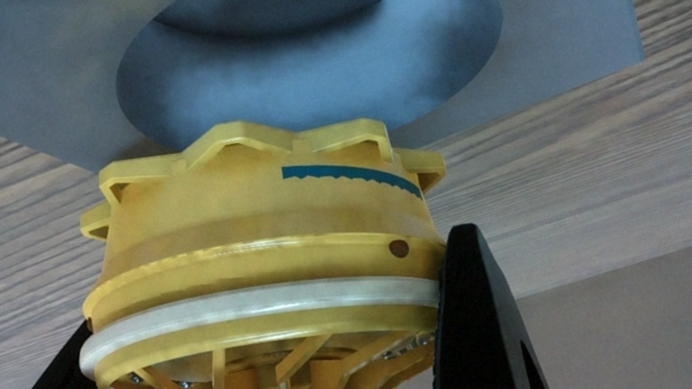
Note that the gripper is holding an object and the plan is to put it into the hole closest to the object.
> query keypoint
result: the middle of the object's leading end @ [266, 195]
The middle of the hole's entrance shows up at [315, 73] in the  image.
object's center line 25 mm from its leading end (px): [288, 371]
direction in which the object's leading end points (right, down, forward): [-0.15, -0.93, 0.35]
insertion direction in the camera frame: [-0.22, -0.91, 0.35]
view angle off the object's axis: 69°
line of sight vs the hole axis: 61°
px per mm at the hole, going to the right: 7.3
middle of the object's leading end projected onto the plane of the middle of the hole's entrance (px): [250, 119]
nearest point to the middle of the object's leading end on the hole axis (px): [334, 153]
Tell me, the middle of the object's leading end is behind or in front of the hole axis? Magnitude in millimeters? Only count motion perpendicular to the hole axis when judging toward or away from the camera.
behind, 9.6 mm
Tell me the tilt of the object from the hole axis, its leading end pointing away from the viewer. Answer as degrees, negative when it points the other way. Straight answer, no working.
0
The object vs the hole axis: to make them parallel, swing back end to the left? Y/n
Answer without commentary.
no
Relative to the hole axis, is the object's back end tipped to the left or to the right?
left
